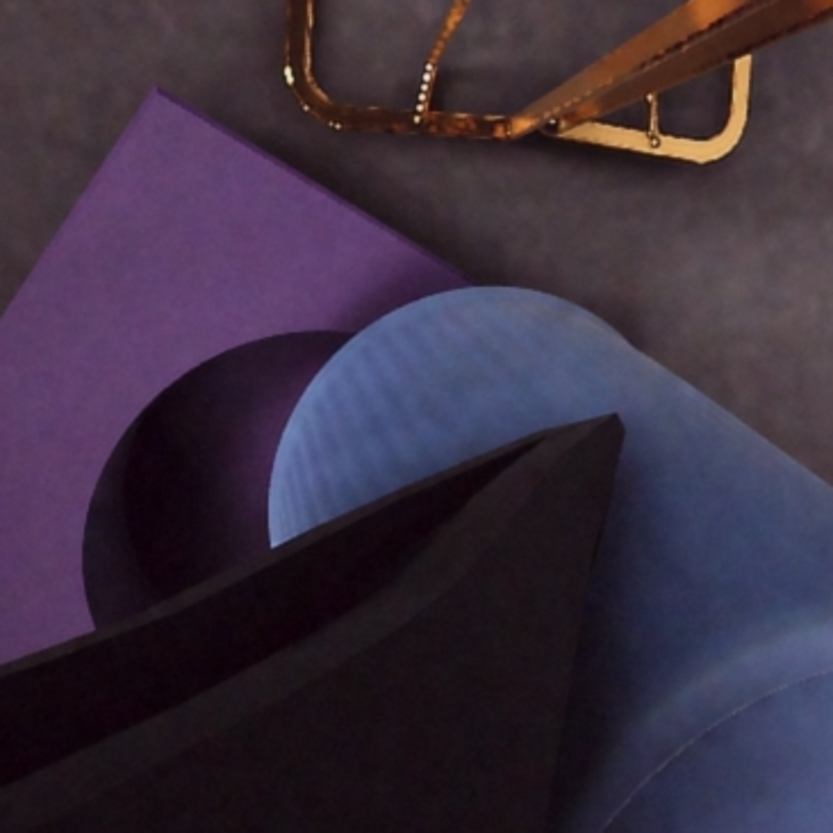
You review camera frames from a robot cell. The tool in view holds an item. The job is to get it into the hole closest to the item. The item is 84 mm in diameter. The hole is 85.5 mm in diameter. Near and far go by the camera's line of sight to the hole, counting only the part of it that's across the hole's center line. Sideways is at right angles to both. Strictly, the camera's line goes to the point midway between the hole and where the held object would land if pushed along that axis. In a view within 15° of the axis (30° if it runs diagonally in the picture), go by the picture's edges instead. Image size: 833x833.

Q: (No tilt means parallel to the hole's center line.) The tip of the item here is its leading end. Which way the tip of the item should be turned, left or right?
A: It should be turned to the left.
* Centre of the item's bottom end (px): (488, 493)
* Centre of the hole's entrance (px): (317, 539)
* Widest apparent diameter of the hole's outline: 448 px
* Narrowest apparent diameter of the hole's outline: 400 px
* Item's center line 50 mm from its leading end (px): (567, 610)
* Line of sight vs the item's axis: 23°
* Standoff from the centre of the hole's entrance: 11.6 mm
